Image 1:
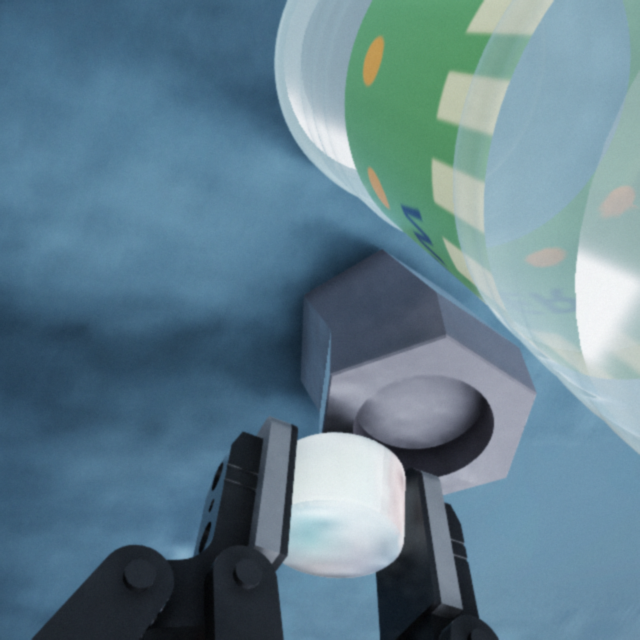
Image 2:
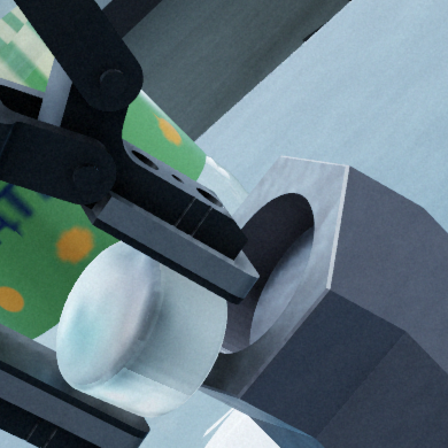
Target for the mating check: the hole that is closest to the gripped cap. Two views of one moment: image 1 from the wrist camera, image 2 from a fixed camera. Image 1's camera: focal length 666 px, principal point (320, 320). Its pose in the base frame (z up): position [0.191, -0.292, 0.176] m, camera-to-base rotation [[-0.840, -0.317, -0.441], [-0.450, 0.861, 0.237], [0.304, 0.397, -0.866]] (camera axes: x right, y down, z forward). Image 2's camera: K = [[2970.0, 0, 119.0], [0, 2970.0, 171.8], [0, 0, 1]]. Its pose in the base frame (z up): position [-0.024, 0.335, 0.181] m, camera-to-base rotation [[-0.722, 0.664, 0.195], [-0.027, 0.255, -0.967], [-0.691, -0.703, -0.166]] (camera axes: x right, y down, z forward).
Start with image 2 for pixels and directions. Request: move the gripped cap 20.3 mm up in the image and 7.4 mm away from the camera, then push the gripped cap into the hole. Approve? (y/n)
No. Tilt the gripped cap's tail end 7.6° away from the camera, pivoting on its leading end. Then make that move, and slide it straight in.
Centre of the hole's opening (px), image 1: (423, 429)
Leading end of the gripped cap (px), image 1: (339, 472)
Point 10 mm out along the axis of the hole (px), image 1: (427, 458)
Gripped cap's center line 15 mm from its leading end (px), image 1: (335, 526)
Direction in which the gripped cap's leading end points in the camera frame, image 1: [0.08, -0.65, 0.76]
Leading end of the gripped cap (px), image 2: (177, 344)
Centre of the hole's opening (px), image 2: (259, 272)
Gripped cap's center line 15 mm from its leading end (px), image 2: (119, 316)
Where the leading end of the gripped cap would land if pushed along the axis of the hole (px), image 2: (226, 369)
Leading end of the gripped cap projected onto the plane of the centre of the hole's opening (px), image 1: (339, 437)
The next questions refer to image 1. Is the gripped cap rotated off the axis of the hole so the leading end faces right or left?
Right
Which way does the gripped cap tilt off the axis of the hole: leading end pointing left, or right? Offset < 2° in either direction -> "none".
Right
